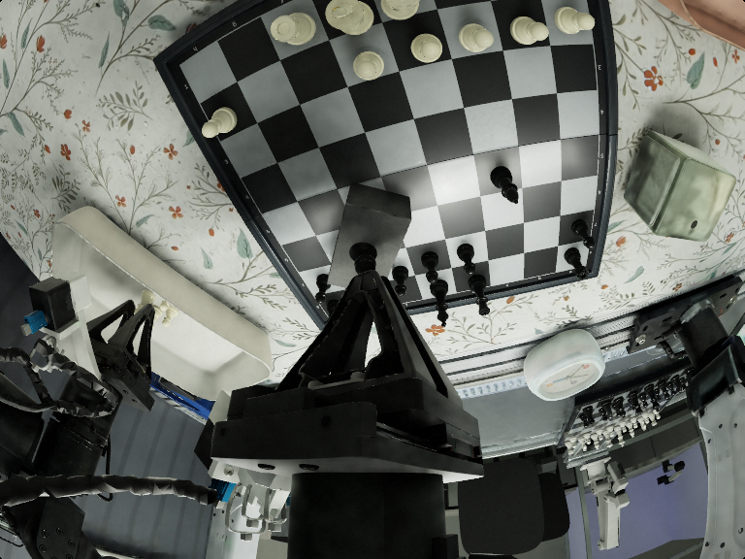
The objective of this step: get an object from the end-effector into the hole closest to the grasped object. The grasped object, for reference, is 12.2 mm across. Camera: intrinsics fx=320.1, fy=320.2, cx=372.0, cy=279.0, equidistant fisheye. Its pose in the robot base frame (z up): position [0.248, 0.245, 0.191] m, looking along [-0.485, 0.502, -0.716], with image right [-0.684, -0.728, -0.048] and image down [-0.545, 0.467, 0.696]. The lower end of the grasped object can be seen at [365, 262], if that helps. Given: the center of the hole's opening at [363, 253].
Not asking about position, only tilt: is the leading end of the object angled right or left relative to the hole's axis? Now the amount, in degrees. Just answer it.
Left, 5°
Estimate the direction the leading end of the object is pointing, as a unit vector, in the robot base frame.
[0.11, 0.02, -0.99]
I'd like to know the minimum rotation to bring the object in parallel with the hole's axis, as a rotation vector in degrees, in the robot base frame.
[-1, 6, 0]
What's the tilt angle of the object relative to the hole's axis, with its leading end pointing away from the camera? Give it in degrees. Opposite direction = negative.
-3
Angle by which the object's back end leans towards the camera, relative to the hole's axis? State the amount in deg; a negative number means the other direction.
-3
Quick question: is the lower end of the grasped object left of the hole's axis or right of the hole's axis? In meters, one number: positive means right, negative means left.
+0.002
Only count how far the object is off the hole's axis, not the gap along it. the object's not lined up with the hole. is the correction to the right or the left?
to the left
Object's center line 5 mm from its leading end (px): [365, 268]
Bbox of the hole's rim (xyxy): [349, 242, 377, 263]
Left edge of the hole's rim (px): [349, 251]
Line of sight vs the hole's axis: 40°
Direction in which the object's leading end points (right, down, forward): [-0.04, -0.74, 0.67]
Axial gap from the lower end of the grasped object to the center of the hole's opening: 0.008 m
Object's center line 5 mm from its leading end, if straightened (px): [364, 268]
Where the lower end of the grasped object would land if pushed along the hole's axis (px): [366, 253]
